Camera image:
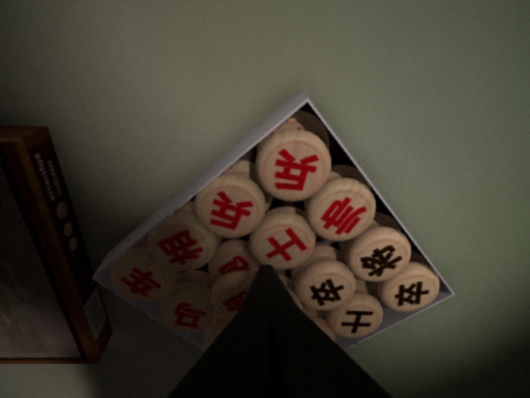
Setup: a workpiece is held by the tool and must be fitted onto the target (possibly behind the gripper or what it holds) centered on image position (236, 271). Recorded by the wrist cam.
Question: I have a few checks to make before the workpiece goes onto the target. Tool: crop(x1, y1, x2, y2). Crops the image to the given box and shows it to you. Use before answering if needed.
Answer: crop(180, 190, 320, 330)
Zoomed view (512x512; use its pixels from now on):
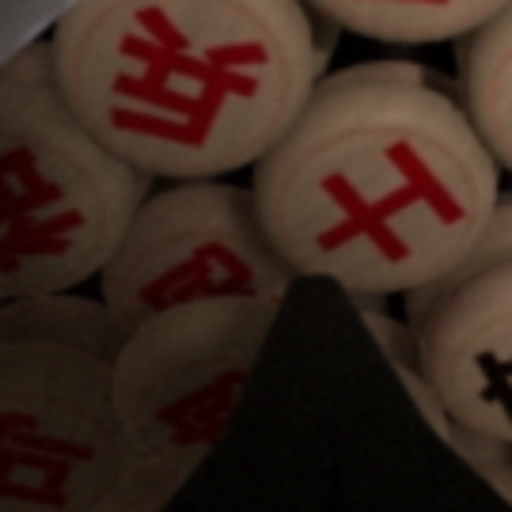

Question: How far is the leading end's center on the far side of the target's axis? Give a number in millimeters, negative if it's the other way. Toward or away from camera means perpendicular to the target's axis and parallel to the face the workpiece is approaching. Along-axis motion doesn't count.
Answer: 0

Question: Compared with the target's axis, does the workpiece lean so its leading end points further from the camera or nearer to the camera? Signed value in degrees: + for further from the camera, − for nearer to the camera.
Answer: -8.2
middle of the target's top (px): [208, 301]
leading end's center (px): [235, 359]
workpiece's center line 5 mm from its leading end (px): [233, 396]
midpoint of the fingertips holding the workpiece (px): [315, 322]
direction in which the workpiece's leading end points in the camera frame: [-0.02, -0.61, 0.80]
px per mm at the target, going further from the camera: 6.2
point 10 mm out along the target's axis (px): [203, 361]
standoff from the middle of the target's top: 9 mm
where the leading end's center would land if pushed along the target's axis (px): [237, 303]
